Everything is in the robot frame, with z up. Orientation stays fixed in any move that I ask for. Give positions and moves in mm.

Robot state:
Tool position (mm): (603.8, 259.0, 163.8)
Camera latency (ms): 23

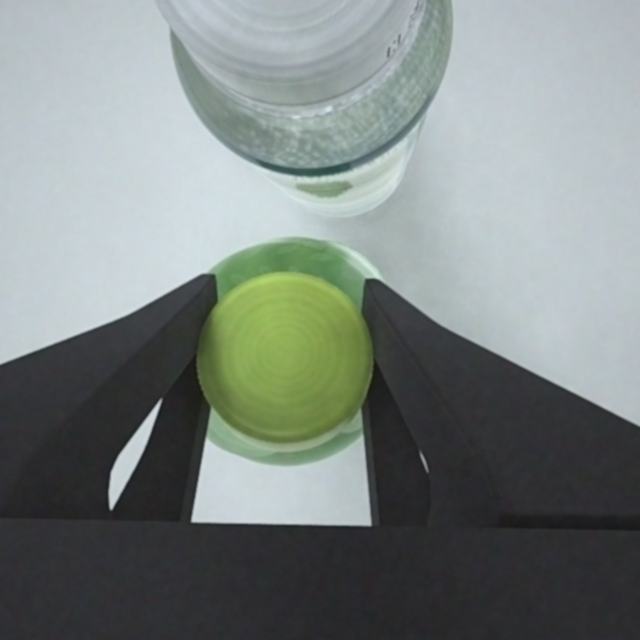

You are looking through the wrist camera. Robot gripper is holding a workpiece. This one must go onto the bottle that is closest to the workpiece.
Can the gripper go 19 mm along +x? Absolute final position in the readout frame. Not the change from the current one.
(622.8, 259.0, 163.8)
